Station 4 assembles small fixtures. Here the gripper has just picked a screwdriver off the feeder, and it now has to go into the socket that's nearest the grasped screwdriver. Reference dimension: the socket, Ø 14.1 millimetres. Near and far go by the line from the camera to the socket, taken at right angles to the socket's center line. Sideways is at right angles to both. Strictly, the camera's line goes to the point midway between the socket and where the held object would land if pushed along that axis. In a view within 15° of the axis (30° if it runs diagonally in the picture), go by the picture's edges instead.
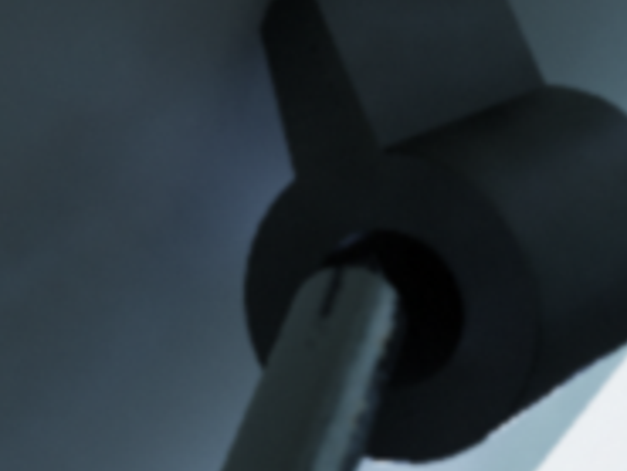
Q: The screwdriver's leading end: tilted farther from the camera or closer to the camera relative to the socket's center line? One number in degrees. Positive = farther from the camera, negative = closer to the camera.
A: 6.5
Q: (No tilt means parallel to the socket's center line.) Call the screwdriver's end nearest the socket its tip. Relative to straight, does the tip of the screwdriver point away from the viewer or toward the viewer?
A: away
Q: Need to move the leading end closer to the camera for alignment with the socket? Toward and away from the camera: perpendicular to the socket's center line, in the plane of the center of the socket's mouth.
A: no
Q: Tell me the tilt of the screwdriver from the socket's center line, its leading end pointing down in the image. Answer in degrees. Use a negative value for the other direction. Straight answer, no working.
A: -18.2
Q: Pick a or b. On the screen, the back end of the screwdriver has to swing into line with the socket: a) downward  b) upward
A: b
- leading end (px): [371, 260]
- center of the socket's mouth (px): [387, 309]
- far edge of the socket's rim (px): [321, 341]
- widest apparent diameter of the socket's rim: 163 px
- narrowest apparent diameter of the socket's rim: 145 px
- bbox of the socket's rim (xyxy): [313, 229, 463, 388]
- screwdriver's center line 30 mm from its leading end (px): [312, 425]
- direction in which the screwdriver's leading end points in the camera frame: [0.17, -0.39, 0.90]
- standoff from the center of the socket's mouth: 3.4 mm
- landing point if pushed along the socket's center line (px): [387, 252]
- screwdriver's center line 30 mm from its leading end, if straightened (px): [213, 335]
